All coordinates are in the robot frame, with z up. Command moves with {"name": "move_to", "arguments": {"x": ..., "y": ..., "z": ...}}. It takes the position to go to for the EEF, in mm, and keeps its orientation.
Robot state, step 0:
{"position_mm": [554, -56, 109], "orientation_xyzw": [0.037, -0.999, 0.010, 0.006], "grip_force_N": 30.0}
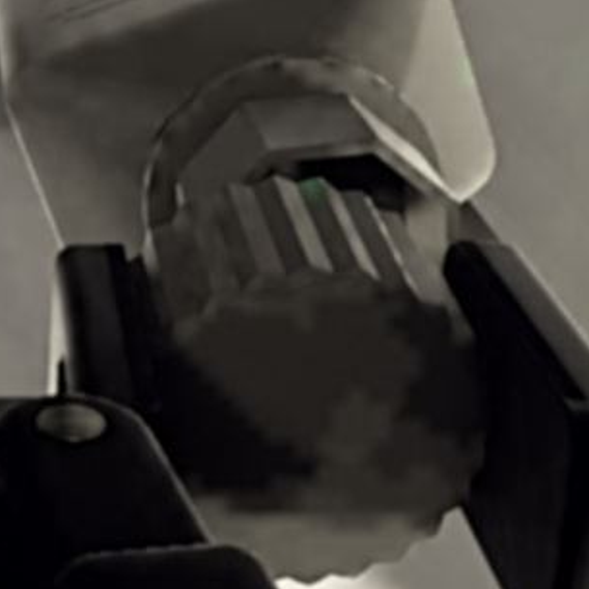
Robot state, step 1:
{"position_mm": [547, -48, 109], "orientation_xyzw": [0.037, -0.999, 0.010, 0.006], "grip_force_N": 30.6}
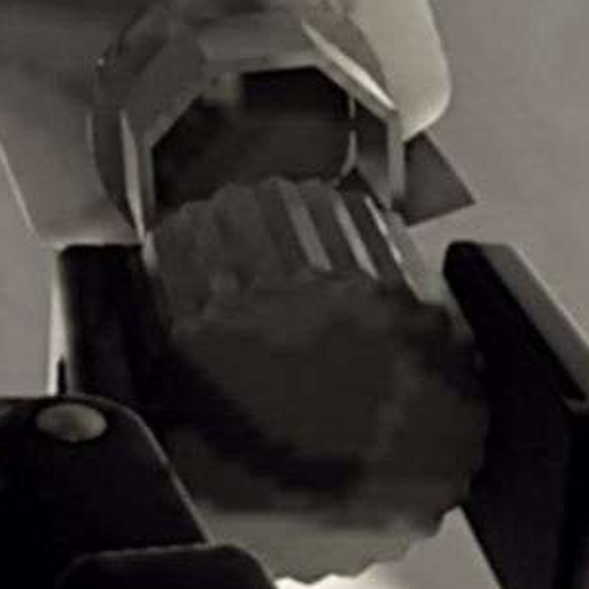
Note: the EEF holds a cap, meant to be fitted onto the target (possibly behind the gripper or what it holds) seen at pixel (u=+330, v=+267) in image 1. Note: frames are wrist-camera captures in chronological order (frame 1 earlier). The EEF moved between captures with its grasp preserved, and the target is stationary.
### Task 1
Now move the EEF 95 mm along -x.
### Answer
{"name": "move_to", "arguments": {"x": 452, "y": -48, "z": 109}}
